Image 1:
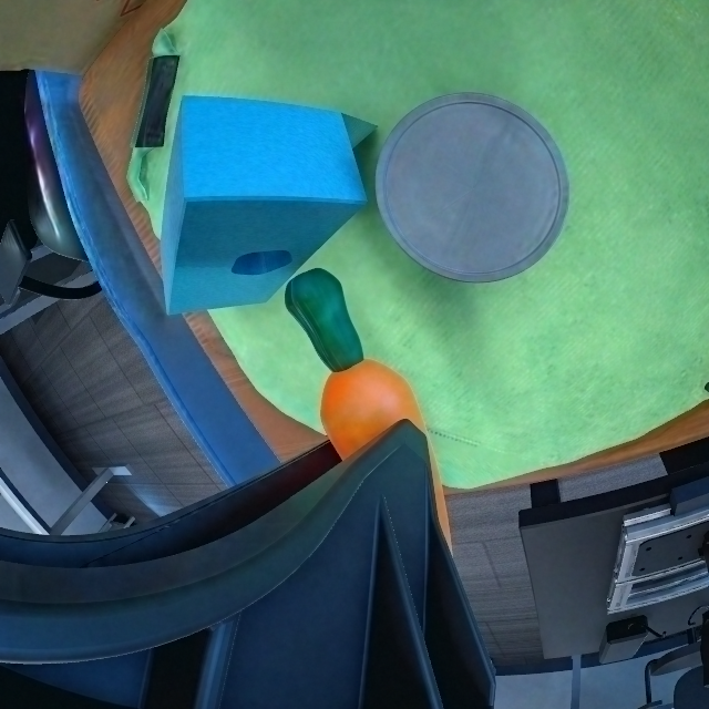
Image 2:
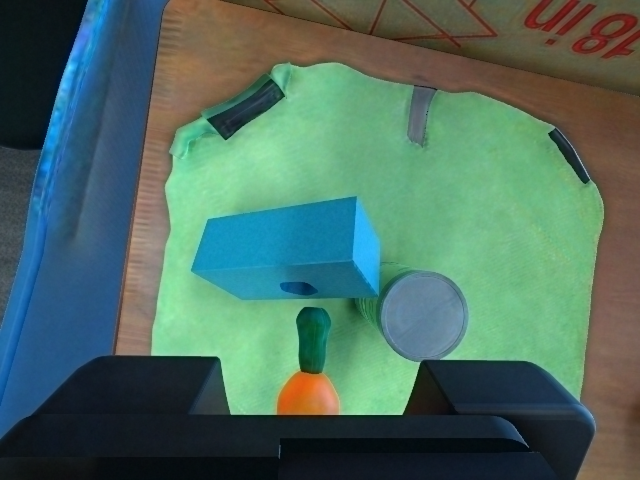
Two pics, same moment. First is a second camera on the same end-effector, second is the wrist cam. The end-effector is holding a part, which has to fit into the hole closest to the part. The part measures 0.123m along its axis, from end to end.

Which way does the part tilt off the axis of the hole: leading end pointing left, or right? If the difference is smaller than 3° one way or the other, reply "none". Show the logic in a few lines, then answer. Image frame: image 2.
Leading end at (313, 306)
30 mm back along its center line: (310, 371)
If it were straight, that would be at (305, 371)
The difference has a component of 5.3 px right
At about 2.16 px/mm, that's 5.3 / 2.16 = 2.5 mm
Its back end leans asin(2.5 / 30) = 5° that way, so its leading end points left
Answer: left

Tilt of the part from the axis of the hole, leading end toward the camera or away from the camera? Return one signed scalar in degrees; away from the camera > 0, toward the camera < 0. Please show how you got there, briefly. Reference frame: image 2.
If it were straight, the part would be seen about 74° from end-on
It's seen about 89° from end-on
Its back end leans 89 - 74 = 15° away from the camera, so its leading end points toward the camera
Answer: -15

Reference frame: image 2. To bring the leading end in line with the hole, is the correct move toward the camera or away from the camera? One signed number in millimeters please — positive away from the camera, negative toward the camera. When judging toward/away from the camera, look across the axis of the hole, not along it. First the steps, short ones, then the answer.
Image 2: leading end at (313, 306), hole at (298, 288)
Image 1: leading end at (303, 273), hole at (261, 263)
Let g be the gap along the axis, d the offset away from image 2's camera, and s the offset to the right in image 2
s ≈ 8.5 mm
In image 2 it looks 7.8 mm out along the axis: 0.95 g + 0.32 d - 0.01 s = 7.8
In image 1 it looks 11.4 mm across the axis (right is positive): 0.67 d + 0.74 s = 11.4
Solving: g = 5.7 mm, d = 7.6 mm
Answer: -7.6
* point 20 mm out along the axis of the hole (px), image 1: (273, 328)
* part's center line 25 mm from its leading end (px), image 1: (339, 350)
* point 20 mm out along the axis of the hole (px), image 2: (292, 330)
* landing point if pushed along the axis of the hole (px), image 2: (315, 295)
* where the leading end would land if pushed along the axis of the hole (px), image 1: (299, 255)

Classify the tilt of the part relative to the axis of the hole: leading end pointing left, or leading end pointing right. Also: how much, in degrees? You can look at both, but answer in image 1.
13° left

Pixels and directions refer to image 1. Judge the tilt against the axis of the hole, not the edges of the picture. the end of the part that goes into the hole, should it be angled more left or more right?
right

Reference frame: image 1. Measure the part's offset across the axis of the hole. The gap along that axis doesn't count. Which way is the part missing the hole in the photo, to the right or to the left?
It's missing it to the right.

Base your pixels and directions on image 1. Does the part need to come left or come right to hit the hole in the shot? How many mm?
Left, 11.4 mm
